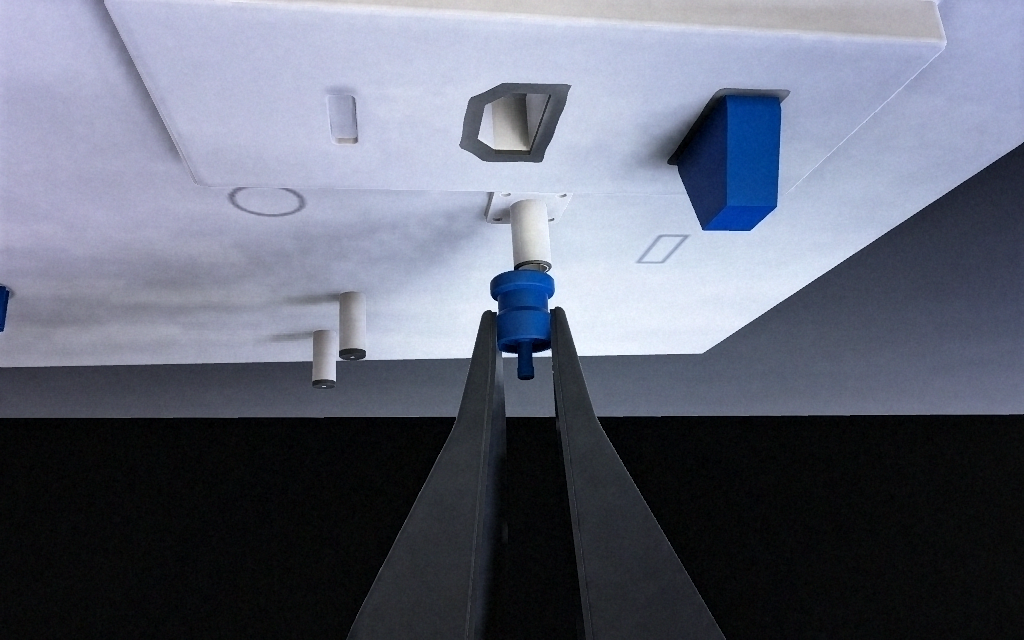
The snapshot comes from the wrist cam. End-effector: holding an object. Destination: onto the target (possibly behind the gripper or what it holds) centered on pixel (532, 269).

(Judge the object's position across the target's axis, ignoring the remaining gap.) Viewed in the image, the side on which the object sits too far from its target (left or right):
Left

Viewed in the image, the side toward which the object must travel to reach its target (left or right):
Right

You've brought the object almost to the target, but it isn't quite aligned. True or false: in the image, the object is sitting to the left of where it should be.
True

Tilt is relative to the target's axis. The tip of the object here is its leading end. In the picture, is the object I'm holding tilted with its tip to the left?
No

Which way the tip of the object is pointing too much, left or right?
It points too much to the right.

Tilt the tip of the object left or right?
Left

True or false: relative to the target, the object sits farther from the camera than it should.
False

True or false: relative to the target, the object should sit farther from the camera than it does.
True

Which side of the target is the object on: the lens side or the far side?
the lens side
